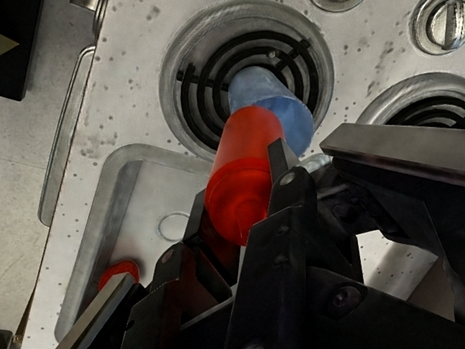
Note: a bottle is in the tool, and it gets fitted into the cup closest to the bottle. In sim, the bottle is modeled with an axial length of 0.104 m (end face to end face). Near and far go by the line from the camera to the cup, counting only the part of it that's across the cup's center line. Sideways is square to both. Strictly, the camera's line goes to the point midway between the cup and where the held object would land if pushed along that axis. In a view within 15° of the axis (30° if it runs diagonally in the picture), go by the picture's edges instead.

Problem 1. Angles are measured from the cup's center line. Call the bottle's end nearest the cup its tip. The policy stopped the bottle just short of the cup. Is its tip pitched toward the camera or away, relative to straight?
Its tip is pitched away from the camera.
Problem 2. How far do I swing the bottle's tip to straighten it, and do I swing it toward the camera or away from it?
14°, toward the camera
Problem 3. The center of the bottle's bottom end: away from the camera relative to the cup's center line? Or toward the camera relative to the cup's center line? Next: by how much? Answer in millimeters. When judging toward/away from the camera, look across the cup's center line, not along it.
toward, 8.6 mm
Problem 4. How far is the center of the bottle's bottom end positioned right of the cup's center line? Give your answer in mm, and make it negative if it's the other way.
-11.0
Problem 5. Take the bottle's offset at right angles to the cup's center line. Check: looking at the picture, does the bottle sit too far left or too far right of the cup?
Too far left
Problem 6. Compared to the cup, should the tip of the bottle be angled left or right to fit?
Left.
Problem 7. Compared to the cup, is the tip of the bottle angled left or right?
Right.
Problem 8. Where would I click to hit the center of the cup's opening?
x=274, y=133
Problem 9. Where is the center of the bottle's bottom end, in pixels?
x=253, y=134
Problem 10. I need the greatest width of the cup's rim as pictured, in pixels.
79 px
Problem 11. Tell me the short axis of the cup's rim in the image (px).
68 px
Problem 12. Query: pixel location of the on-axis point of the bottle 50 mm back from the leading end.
x=252, y=168
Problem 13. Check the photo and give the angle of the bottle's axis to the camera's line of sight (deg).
17°
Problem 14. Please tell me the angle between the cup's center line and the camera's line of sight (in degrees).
31°
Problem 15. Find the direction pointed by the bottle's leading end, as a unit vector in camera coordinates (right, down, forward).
[0.04, -0.28, 0.96]
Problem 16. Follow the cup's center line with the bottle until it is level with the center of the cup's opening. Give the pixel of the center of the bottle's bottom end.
x=251, y=129
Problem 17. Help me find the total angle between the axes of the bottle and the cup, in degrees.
15°
